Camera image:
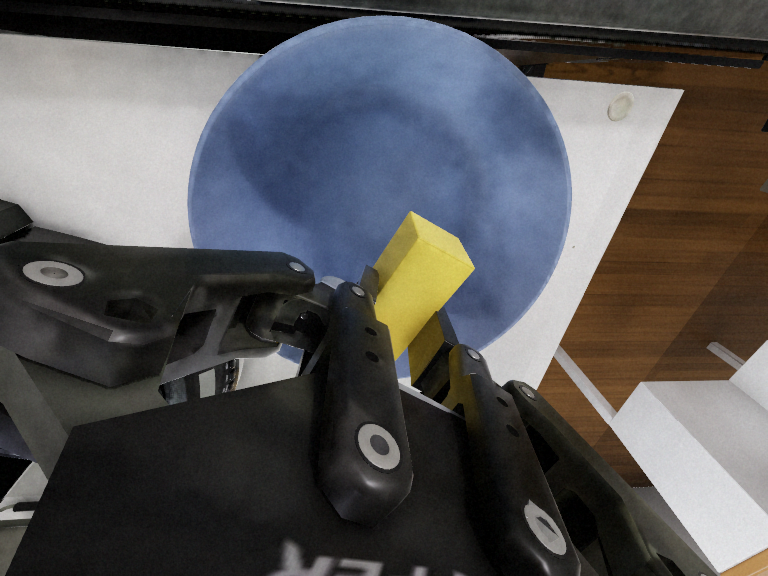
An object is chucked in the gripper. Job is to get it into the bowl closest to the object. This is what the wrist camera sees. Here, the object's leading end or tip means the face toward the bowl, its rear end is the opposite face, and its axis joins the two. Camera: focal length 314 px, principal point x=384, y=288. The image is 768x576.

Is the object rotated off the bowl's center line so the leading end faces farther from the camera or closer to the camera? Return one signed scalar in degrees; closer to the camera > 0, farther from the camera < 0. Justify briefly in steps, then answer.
If it were straight, the object would be seen about 34° from end-on
It's seen about 35° from end-on
Its rear end leans 35 - 34 = 1° farther from the camera, so its leading end points closer to the camera
Answer: 1

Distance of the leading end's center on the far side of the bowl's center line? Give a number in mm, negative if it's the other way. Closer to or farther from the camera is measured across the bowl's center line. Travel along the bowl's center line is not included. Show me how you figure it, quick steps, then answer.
Leading end at x=386, y=291, bowl at x=385, y=254
Gap along the axis ≈ 3.6 mm
Pushed straight in, it lands at x=386, y=287
Its miss has a component of 33.1 px farther from the camera
Scale that way ≈ 1.79 px/mm
Offset = 33.1 / 1.79 = 18.5 mm
Answer: 18.5
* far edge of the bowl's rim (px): x=403, y=374
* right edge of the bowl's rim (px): x=562, y=226
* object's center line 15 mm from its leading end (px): x=388, y=311
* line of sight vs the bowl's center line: 27 degrees
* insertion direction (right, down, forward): [-0.07, -0.55, 0.83]
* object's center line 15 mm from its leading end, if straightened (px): x=389, y=310
